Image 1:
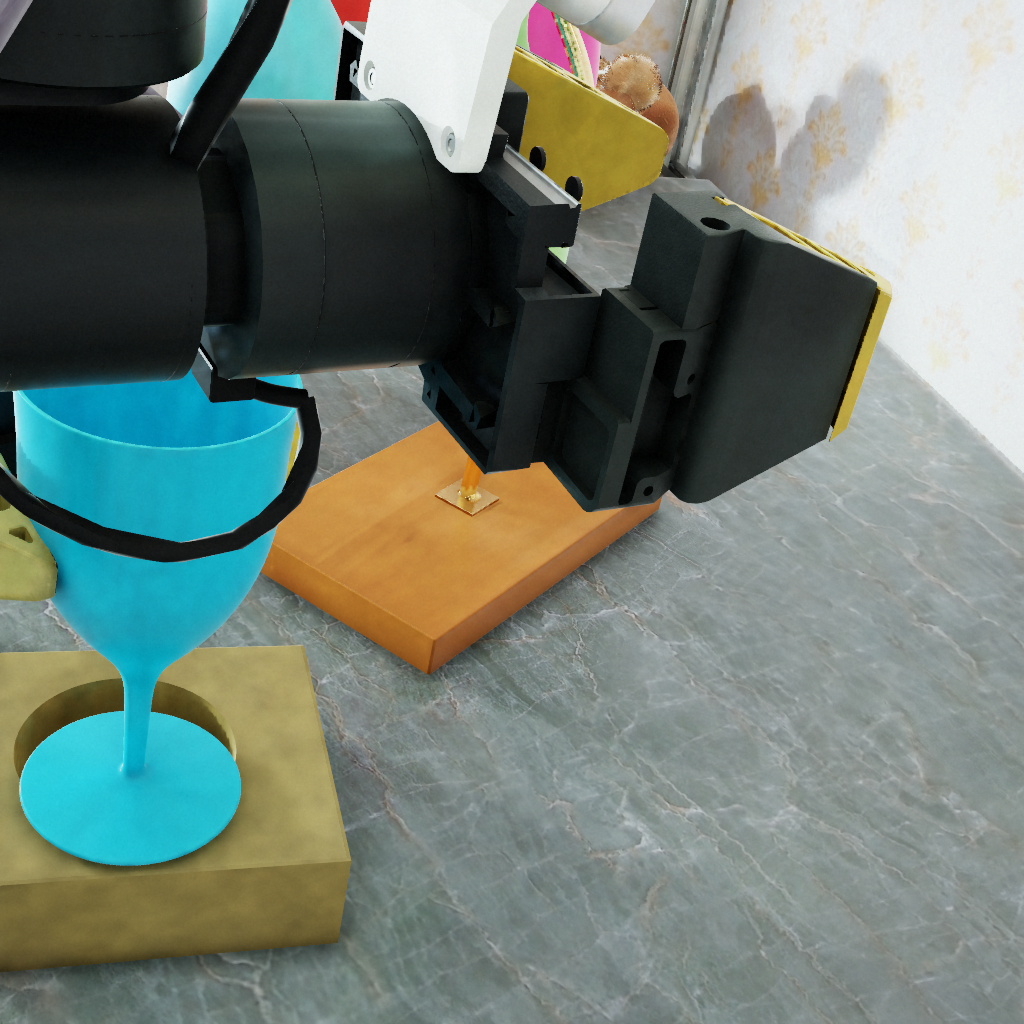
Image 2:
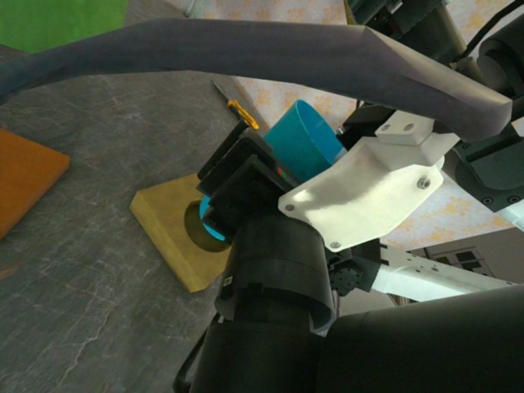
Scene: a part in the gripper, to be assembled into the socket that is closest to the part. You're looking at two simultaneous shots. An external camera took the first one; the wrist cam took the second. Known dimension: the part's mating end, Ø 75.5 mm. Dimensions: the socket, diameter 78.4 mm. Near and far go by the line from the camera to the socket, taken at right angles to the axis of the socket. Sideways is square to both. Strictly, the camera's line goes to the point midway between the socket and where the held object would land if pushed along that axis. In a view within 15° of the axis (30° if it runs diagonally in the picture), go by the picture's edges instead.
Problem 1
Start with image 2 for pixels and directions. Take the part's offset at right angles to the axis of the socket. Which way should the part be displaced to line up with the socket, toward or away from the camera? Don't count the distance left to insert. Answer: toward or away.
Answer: toward

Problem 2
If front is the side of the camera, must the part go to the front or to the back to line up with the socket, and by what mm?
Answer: To the front, 21 mm.

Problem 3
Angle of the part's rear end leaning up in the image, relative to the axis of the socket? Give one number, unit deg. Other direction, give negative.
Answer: 1

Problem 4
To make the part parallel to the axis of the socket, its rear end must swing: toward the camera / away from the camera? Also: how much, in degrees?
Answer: 0°

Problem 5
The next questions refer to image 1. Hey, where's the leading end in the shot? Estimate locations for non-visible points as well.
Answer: (132, 785)

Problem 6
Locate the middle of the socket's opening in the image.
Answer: (127, 748)

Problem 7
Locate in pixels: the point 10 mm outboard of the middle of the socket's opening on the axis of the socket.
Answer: (127, 727)

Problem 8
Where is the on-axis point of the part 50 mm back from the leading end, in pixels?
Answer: (139, 677)

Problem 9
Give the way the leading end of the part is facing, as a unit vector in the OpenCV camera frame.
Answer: [-0.18, 0.82, 0.54]

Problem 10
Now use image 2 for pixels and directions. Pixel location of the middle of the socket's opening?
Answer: (213, 222)

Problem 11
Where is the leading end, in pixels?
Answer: (225, 214)

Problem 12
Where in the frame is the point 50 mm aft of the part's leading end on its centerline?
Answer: (246, 198)

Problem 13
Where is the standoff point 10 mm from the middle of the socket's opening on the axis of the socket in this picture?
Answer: (217, 219)

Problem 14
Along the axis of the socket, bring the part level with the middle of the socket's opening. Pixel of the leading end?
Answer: (224, 215)

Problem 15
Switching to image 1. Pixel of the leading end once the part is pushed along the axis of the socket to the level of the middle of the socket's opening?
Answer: (132, 789)

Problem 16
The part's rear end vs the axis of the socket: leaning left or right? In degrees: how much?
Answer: right, 1°
